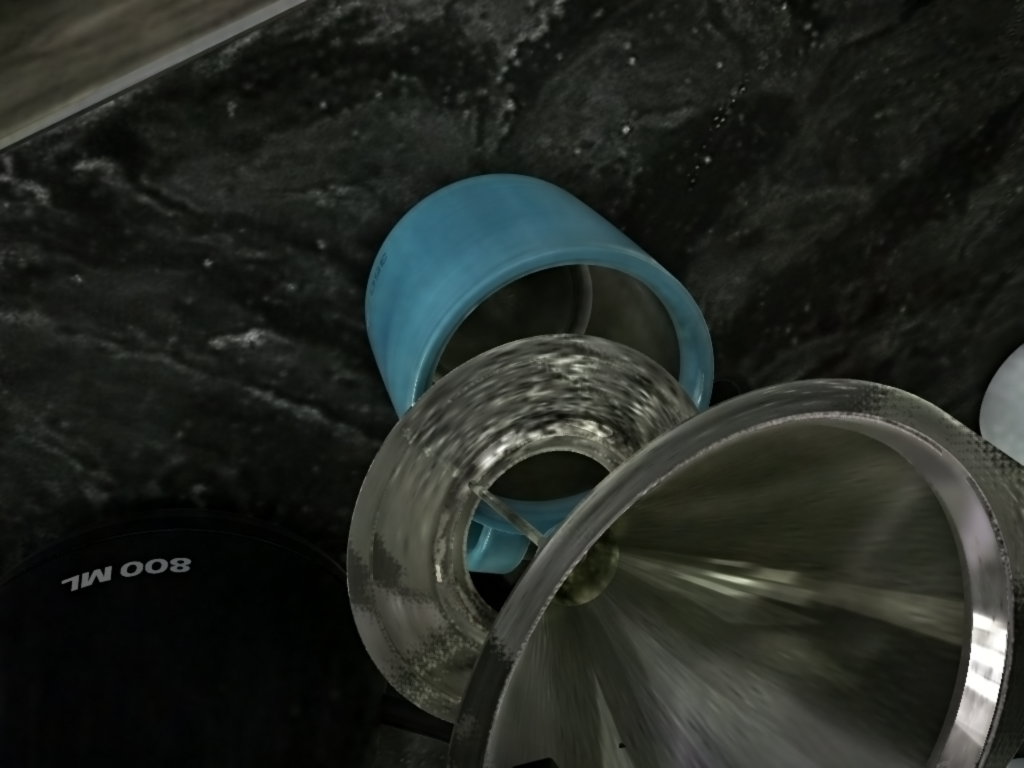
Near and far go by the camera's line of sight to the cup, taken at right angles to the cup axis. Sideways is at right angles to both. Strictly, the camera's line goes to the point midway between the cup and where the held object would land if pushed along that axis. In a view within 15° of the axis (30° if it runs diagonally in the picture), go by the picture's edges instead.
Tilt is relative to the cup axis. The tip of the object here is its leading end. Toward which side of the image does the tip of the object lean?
Left

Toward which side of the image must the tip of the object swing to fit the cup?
Right

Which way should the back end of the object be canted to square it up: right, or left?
It should be canted left.

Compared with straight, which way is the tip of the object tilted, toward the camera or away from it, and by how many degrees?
Away from the camera, 7°

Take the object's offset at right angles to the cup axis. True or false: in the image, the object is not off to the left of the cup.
False

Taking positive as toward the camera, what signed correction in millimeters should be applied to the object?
+16.4 mm
